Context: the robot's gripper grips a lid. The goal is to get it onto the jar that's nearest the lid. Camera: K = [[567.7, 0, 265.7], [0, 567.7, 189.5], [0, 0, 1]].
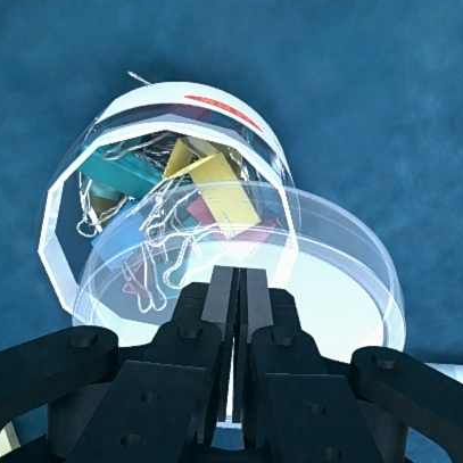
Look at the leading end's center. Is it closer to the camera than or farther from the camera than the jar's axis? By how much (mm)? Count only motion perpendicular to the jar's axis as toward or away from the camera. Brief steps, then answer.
Leading end at [242, 298], jar at [170, 250]
Gap along the axis ≈ 23.5 mm
Pushed straight on, it lands at [240, 264]
Its miss has a component of 10.7 px farther from the camera
Scale that way ≈ 2.44 px/mm
Offset = 10.7 / 2.44 = 4.4 mm
Answer: Farther, 4.4 mm
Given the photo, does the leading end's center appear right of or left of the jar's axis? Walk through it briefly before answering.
Leading end at [242, 298], jar at [170, 250]
Gap along the axis ≈ 23.5 mm
Pushed straight on, it lands at [240, 264]
Its miss has a component of 70.1 px right
Scale that way ≈ 2.75 px/mm
Offset = 70.1 / 2.75 = 25.5 mm
Answer: Right
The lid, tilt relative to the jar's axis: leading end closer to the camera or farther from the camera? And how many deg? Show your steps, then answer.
Leading end at [242, 298]
10 mm back along its center line: [240, 323]
If it were straight, that would be at [243, 315]
The difference has a component of 8.6 px farther from the camera
At about 2.71 px/mm, that's 8.6 / 2.71 = 3.2 mm
Its tail end leans asin(3.2 / 10) = 19° that way, so its leading end points closer to the camera
Answer: Closer, 19°
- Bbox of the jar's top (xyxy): [41, 128, 295, 354]
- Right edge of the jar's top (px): [297, 256]
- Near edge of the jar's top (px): [174, 126]
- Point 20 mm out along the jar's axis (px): [165, 278]
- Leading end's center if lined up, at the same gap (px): [164, 284]
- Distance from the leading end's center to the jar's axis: 25.8 mm
